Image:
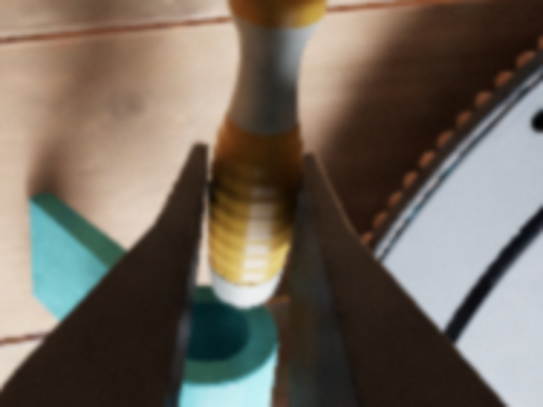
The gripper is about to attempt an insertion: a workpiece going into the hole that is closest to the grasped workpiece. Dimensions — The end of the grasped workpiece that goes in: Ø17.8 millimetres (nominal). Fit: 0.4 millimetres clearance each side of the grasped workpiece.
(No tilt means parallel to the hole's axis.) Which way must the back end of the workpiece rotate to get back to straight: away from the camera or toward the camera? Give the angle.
Away from the camera, 10°
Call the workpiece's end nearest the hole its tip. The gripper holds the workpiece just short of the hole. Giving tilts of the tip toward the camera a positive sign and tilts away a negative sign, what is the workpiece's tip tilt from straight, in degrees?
-10°
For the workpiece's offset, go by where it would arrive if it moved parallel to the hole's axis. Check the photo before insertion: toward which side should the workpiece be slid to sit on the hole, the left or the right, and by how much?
The left, 7 mm
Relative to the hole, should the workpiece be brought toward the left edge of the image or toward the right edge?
It should be brought toward the left edge.
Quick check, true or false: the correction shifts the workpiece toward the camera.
True
